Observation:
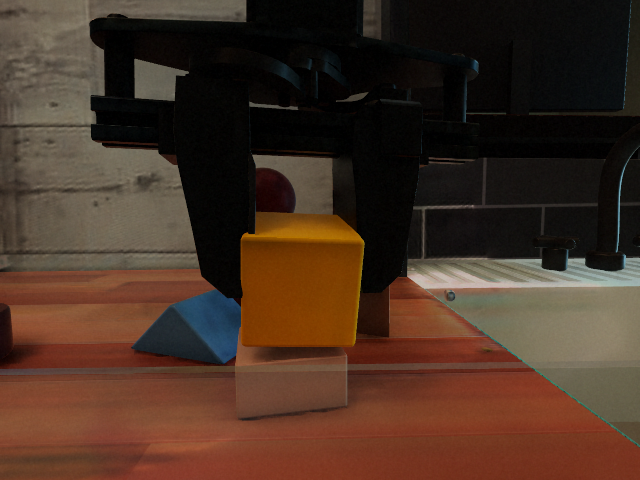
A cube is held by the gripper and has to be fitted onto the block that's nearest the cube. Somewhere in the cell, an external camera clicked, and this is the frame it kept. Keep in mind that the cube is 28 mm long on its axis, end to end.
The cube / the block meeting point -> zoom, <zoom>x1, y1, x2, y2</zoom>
<zoom>180, 160, 450, 430</zoom>
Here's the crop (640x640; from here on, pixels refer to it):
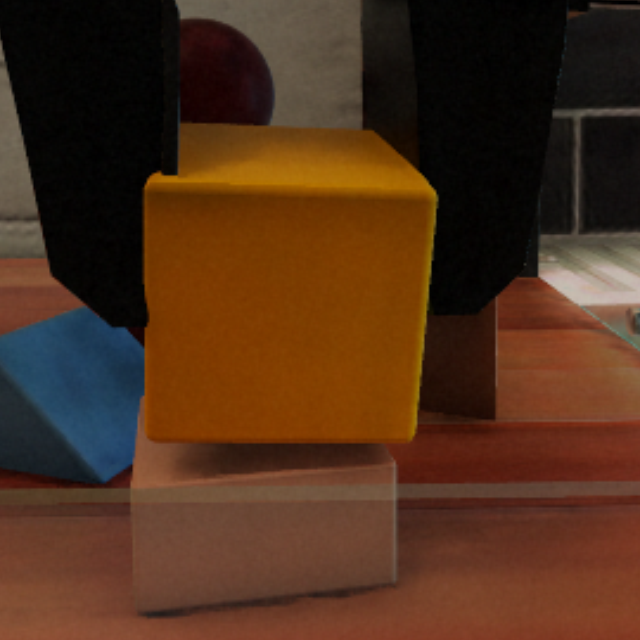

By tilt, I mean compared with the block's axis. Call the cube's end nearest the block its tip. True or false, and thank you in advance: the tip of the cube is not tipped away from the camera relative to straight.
False

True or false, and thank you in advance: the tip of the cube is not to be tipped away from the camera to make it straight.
True

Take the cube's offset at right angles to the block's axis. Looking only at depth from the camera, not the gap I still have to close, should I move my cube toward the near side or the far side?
Toward the far side.

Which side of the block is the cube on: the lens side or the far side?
the lens side

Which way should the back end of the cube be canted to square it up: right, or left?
It should be canted left.

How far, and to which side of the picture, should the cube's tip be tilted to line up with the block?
3° to the right

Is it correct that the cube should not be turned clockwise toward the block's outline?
Yes

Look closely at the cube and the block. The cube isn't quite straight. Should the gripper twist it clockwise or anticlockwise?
anticlockwise

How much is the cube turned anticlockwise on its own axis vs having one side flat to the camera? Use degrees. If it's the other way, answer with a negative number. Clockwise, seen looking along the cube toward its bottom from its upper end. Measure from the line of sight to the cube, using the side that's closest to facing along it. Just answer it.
3

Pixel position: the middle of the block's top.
(255, 424)

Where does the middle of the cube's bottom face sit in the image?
(278, 380)

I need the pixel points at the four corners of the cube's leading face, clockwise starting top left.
(169, 328), (378, 331), (416, 447), (143, 447)

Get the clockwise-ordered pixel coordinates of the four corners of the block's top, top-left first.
(139, 394), (346, 380), (399, 462), (128, 485)

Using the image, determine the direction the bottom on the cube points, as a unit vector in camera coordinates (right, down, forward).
[-0.06, 0.96, 0.27]

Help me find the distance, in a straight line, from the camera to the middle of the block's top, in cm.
10.8 cm

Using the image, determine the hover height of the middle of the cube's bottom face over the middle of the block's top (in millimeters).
5.8 mm

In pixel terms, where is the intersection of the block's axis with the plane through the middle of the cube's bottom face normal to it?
(254, 377)

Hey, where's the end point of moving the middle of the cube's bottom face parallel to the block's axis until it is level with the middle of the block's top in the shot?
(279, 427)

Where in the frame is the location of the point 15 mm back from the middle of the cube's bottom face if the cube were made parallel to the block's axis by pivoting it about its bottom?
(276, 256)
